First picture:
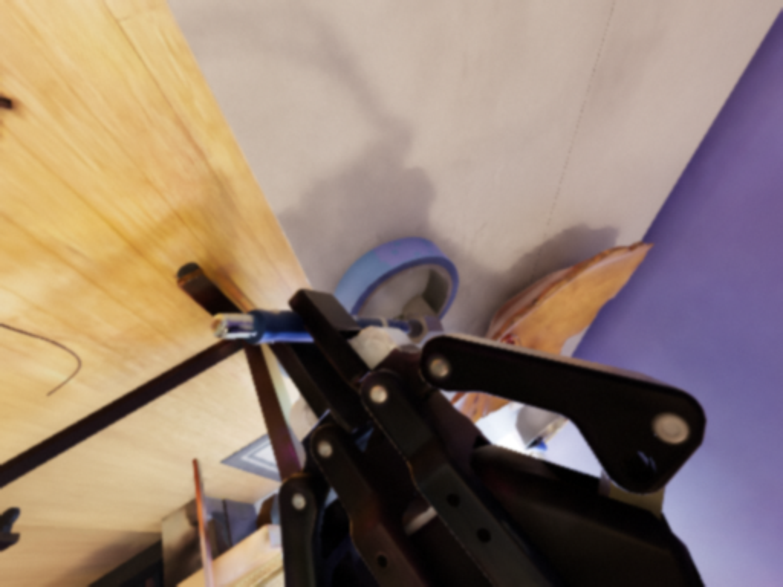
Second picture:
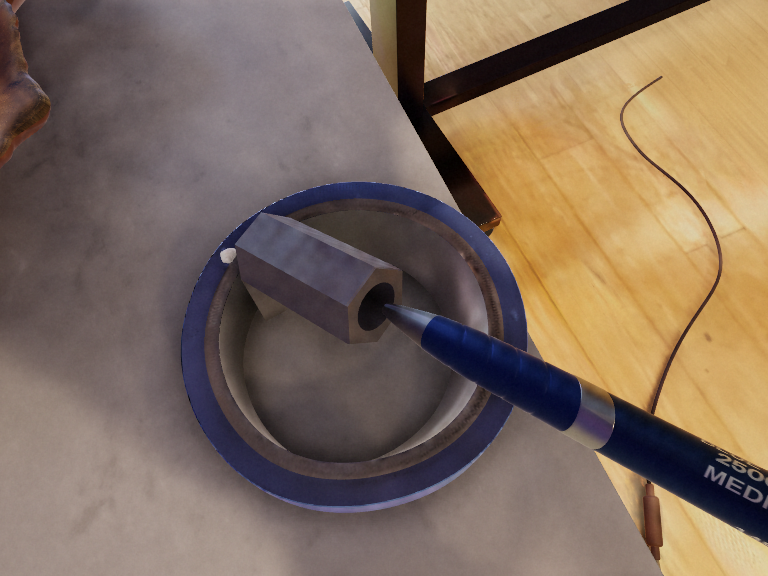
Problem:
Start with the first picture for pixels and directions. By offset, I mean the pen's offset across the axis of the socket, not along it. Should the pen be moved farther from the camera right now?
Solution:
No

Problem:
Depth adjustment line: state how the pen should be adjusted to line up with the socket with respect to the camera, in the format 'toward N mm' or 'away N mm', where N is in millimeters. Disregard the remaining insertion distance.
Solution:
toward 1.7 mm

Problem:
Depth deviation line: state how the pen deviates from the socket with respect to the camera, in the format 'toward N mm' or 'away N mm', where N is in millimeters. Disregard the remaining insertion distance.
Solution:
away 1.7 mm
